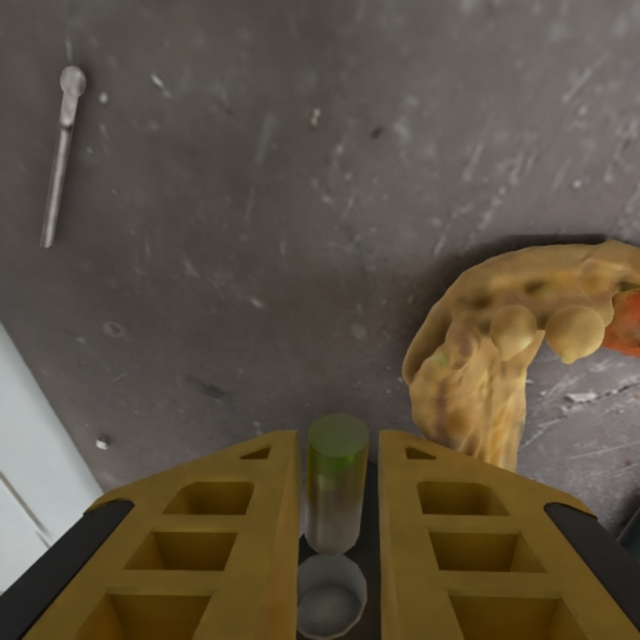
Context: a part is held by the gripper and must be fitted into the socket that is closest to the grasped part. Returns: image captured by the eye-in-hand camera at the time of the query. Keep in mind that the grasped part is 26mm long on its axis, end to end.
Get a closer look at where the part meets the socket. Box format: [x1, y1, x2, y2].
[220, 350, 510, 640]
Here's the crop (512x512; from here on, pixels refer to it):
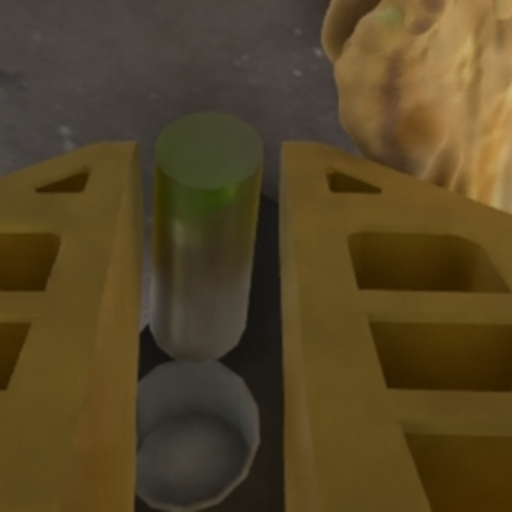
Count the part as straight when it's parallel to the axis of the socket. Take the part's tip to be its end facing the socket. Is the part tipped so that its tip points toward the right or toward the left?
Its tip points toward the left.
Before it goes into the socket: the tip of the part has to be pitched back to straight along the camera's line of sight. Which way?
Away from the lens
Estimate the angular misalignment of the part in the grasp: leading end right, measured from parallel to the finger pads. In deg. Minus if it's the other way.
-3
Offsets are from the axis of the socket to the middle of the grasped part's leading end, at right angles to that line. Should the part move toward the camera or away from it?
toward
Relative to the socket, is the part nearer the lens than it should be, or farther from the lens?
Farther
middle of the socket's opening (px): x=186, y=429
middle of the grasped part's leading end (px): x=197, y=318
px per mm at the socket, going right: 8.4
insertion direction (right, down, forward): [0.07, 0.81, 0.58]
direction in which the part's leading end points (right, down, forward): [-0.03, 0.87, 0.49]
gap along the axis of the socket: 11.1 mm
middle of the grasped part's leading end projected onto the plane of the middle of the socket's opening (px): x=202, y=368
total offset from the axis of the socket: 7.7 mm
